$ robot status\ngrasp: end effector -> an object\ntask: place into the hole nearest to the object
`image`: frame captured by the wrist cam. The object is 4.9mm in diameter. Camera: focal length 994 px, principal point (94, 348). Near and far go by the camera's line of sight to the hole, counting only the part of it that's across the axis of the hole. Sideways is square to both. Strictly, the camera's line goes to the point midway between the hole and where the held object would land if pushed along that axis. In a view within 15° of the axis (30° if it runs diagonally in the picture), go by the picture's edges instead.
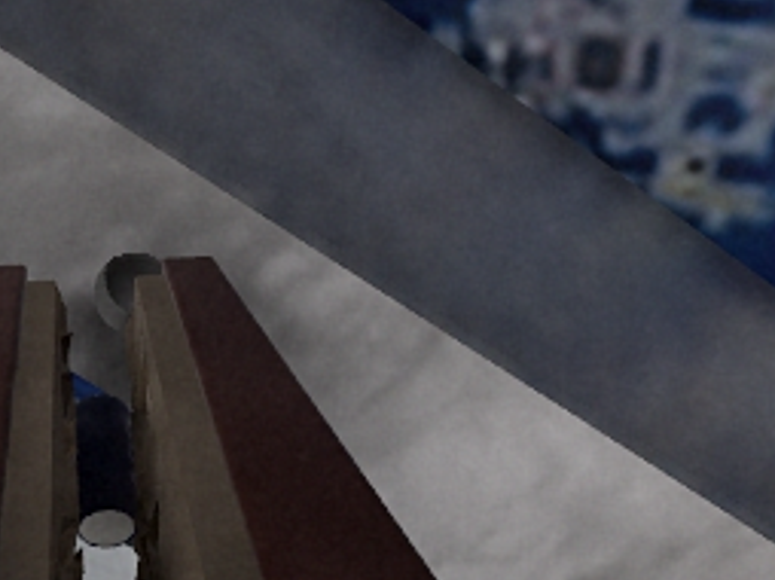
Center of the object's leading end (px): (100, 413)
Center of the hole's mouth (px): (135, 294)
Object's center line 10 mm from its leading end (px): (106, 517)
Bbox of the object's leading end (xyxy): [66, 389, 133, 436]
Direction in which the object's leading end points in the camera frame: [-0.04, -0.65, 0.75]
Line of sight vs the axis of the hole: 13.2°
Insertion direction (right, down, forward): [0.14, -0.26, 0.96]
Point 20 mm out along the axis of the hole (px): (99, 363)
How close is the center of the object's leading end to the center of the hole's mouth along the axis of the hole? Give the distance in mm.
Can't tell exactly when looking along the axis: about 0 to 11 mm. A side view would settle it.
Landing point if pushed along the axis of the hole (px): (110, 390)
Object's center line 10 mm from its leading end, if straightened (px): (79, 462)
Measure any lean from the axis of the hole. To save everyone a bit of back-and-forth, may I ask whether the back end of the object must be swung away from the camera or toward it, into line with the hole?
Toward
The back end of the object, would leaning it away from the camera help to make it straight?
No
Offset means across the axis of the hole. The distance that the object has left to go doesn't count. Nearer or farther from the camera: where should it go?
nearer
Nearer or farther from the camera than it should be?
farther
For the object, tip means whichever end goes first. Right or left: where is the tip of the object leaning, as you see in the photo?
left
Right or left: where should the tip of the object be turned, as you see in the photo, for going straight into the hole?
right
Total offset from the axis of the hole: 8.2 mm
